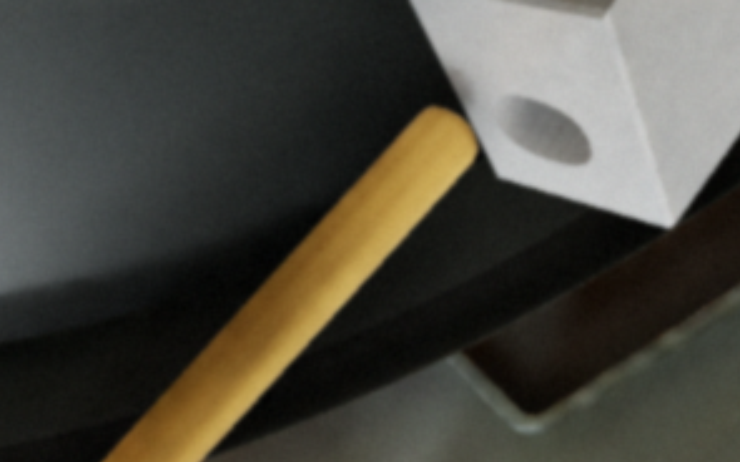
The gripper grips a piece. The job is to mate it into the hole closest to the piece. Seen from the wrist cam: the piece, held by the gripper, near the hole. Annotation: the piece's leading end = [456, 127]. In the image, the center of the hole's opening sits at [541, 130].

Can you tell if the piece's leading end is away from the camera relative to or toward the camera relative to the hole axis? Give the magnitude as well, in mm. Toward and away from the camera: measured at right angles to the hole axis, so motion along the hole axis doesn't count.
away, 2 mm
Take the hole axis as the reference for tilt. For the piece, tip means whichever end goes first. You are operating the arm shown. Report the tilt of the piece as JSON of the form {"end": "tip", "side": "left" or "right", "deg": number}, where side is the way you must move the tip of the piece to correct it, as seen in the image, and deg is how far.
{"end": "tip", "side": "left", "deg": 9}
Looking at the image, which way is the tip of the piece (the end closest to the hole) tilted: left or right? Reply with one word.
right
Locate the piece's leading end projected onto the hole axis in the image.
[523, 155]
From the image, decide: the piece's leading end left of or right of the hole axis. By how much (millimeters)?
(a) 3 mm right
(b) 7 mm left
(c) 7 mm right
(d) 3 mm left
b
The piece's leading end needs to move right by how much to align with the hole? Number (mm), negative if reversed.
7
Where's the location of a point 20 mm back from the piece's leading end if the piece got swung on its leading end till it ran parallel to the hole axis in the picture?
[340, 297]
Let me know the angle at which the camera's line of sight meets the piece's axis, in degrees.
68 degrees
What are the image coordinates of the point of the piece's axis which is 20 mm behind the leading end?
[317, 279]
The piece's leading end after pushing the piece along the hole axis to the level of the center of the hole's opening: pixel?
[472, 102]
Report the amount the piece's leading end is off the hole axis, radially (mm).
8 mm
